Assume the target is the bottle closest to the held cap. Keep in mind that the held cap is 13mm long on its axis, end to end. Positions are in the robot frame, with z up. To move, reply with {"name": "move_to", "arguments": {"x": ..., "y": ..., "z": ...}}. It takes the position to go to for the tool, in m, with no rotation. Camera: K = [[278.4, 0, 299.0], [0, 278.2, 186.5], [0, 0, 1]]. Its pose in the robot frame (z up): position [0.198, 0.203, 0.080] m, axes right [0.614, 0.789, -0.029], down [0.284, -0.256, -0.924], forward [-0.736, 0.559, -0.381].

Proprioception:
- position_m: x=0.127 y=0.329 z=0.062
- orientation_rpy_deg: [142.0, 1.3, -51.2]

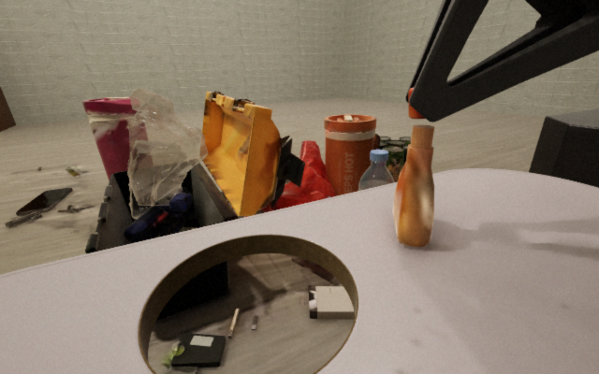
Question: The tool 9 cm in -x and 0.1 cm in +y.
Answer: {"name": "move_to", "arguments": {"x": 0.037, "y": 0.330, "z": 0.062}}
